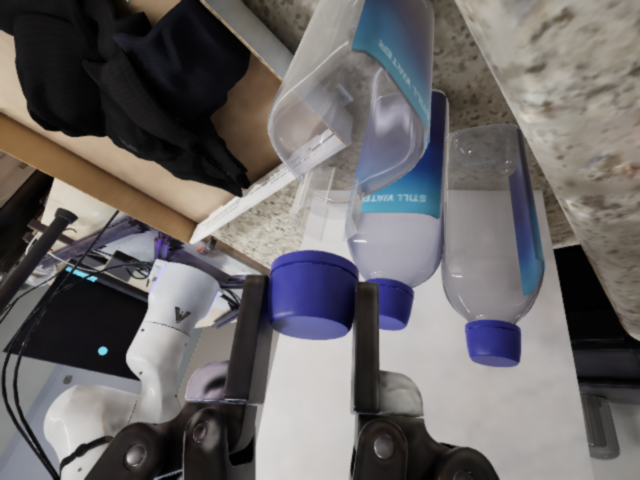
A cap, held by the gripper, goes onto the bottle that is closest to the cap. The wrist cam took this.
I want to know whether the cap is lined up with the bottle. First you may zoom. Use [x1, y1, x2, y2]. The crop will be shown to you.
[230, 160, 430, 360]
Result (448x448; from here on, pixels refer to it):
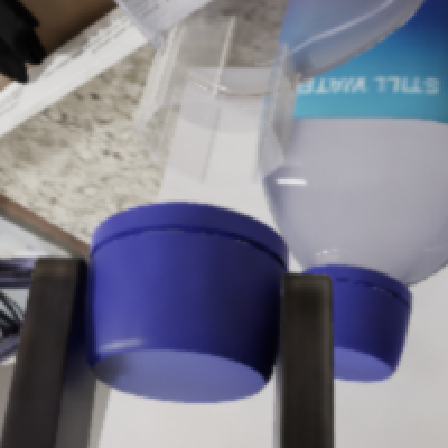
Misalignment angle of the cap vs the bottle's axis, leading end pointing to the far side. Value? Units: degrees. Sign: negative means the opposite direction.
1.4
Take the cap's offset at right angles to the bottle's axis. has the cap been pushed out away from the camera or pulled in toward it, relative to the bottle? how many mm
pushed out away from the camera, 5.1 mm
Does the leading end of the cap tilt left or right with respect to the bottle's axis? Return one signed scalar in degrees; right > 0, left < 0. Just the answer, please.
-7.7
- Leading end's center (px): (190, 247)
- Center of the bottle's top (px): (208, 145)
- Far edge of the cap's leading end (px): (180, 286)
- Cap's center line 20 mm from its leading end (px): (179, 369)
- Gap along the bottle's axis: 16.7 mm
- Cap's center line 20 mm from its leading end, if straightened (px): (161, 367)
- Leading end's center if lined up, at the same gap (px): (187, 231)
